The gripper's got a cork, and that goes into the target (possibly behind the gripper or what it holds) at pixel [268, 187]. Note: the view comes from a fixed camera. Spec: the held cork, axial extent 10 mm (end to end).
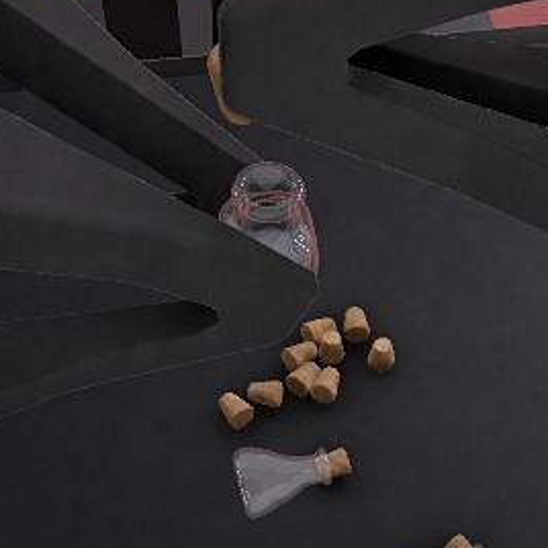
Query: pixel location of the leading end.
[242, 112]
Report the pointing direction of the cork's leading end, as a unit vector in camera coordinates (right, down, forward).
[-0.03, 0.53, 0.85]
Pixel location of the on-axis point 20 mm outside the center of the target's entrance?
[266, 81]
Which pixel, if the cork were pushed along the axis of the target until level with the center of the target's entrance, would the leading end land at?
[245, 176]
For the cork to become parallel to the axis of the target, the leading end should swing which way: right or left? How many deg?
0 degrees
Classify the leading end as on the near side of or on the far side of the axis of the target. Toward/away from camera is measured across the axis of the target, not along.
Far side
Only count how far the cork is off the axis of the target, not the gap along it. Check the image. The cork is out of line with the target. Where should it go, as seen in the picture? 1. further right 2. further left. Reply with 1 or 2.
1
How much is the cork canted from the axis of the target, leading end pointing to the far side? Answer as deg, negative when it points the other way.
0
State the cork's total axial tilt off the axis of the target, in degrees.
0
